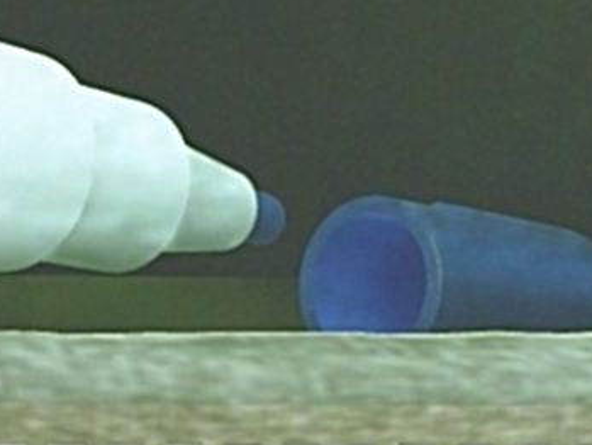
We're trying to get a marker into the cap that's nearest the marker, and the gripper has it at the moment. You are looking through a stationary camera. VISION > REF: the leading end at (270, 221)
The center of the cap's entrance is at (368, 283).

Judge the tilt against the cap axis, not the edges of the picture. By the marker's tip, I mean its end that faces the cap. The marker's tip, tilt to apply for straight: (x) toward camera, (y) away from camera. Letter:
x
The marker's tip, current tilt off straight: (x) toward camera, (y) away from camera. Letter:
y
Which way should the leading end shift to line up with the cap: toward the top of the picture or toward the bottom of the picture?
down
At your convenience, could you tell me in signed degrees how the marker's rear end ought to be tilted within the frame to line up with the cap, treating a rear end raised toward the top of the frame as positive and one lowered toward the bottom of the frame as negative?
-2°
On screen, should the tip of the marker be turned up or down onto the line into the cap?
up
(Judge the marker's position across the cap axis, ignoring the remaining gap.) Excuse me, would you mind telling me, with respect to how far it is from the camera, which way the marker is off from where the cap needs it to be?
Too near the camera
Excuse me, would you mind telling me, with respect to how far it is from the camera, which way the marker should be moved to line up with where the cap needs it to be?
Farther from the camera
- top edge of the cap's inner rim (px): (377, 212)
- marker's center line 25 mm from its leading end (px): (54, 171)
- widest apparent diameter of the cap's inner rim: 143 px
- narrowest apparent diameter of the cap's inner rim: 114 px
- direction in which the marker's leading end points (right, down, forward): [0.53, 0.09, 0.84]
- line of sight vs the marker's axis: 37°
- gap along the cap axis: 18.7 mm
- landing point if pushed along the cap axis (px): (407, 242)
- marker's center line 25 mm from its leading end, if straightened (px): (40, 185)
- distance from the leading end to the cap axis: 5.3 mm
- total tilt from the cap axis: 3°
